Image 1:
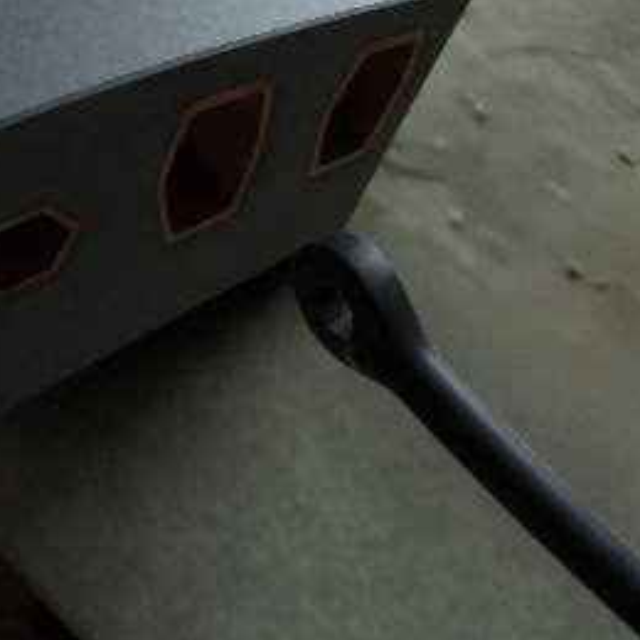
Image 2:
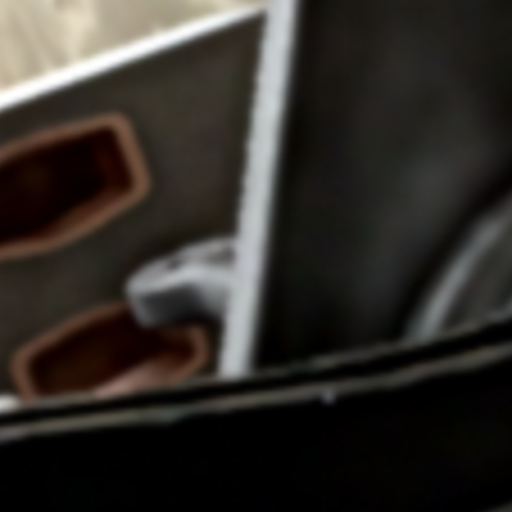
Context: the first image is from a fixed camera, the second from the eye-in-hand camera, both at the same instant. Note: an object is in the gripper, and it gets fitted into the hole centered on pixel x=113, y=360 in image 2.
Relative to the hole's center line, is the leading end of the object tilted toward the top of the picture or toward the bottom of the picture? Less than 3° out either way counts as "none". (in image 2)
none
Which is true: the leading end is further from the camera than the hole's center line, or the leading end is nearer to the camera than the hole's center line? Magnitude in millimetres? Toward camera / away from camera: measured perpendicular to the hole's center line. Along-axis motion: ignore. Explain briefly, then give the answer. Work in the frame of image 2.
Image 2: leading end at (180, 275), hole at (113, 360)
Image 1: leading end at (306, 249), hole at (211, 169)
Let g be the gap along the axis, d the offset away from image 2's camera, and s the offset downward in image 2
s ≈ -13.1 mm
In image 2 it looks 5.4 mm out along the axis: 0.33 g + 0.94 d + 0.08 s = 5.4
In image 1 it looks 16.1 mm out along the axis: 0.89 g + 0.22 d - 0.4 s = 16.1
Solving: g = 11.5 mm, d = 2.8 mm
Answer: 2.8 mm further
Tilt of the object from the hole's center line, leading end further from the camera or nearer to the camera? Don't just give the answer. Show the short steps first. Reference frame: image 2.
If it were straight, the object would be seen about 21° from end-on
It's seen about 18° from end-on
Its tail end leans 21 - 18 = 3° nearer to the camera, so its leading end points further from the camera
Answer: further
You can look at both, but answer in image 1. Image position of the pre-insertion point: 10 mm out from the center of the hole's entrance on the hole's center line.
(256, 231)
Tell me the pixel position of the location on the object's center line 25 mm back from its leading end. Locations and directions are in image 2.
(244, 286)
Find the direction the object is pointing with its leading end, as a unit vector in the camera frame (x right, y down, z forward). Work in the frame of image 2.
[-0.38, 0.03, 0.92]
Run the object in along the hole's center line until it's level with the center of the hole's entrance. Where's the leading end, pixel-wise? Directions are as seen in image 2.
(150, 272)
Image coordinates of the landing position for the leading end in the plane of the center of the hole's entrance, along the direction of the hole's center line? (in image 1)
(258, 187)
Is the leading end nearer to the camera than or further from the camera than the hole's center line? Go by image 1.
further
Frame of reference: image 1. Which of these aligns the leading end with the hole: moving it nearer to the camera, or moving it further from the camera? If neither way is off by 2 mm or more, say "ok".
nearer
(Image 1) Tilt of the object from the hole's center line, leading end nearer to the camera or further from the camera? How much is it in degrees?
2° further
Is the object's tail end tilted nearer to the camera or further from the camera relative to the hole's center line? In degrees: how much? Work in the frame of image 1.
2° nearer
